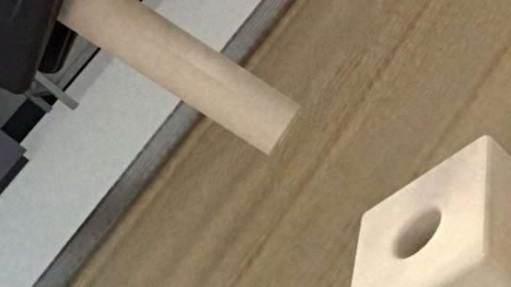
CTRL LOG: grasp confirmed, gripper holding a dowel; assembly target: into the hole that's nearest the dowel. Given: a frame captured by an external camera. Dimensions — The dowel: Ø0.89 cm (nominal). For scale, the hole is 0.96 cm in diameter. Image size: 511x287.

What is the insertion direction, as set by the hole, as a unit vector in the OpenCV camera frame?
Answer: [0.64, 0.64, 0.43]
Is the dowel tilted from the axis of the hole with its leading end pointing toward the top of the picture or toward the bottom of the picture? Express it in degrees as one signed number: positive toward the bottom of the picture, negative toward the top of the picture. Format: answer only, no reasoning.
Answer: -9
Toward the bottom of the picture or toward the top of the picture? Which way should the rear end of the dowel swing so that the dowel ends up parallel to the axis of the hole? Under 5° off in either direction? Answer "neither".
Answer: up
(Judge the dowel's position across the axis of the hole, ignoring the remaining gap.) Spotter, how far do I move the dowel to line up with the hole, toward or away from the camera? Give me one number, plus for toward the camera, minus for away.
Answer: +0.8 mm
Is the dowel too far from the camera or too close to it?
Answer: Too far from the camera, by 0.8 mm.
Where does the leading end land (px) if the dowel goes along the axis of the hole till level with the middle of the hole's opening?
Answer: [405, 237]
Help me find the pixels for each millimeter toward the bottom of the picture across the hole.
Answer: 6.3
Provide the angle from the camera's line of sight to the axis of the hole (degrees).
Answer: 62
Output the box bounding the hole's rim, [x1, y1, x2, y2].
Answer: [391, 204, 439, 257]
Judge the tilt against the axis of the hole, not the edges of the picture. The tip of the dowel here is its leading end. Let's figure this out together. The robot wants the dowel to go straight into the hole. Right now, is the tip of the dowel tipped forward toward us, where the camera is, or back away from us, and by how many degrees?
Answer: Forward toward us, 21 degrees.
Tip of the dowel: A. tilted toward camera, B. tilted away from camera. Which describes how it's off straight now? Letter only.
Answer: A
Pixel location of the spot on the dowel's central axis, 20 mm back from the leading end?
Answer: [172, 58]
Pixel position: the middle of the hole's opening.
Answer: [414, 230]
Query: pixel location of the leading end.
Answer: [287, 131]
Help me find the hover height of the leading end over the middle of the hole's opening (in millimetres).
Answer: 26.8
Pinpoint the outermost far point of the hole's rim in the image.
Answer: [404, 221]
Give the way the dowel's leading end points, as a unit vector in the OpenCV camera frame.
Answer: [0.83, 0.55, 0.09]
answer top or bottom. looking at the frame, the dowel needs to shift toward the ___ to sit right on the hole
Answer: top
